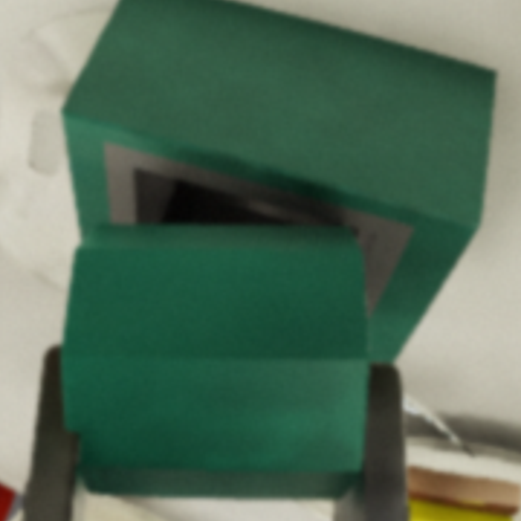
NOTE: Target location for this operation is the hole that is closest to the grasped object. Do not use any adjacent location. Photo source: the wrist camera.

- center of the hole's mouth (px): [243, 260]
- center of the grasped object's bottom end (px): [223, 251]
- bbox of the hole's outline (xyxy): [133, 167, 378, 336]
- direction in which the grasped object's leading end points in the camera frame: [0.05, -0.83, 0.56]
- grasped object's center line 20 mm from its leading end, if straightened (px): [187, 359]
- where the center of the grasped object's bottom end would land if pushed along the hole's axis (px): [233, 222]
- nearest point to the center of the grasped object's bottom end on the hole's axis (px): [235, 288]
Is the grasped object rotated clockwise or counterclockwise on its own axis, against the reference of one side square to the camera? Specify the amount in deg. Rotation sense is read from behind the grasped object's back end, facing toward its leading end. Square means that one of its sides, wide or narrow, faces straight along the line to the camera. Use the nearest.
2° counterclockwise
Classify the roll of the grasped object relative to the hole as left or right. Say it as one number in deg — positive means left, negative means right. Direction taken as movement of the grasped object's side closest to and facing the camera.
5
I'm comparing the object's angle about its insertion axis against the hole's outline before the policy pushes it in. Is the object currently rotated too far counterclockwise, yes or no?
Yes.
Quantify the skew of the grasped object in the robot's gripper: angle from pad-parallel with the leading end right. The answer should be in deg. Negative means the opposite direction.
0
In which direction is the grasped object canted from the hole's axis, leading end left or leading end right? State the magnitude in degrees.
14° left
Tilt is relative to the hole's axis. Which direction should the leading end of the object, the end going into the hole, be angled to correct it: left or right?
right
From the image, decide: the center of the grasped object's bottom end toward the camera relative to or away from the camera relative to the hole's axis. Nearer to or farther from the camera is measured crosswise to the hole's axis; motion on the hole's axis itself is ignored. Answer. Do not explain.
toward
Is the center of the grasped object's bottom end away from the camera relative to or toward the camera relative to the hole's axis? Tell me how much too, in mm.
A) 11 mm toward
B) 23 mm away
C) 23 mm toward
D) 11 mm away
A
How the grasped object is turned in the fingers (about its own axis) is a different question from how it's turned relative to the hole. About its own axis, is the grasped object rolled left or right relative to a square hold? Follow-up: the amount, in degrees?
7° left
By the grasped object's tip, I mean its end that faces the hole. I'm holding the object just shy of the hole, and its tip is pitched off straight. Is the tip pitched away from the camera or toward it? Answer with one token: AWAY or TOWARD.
AWAY
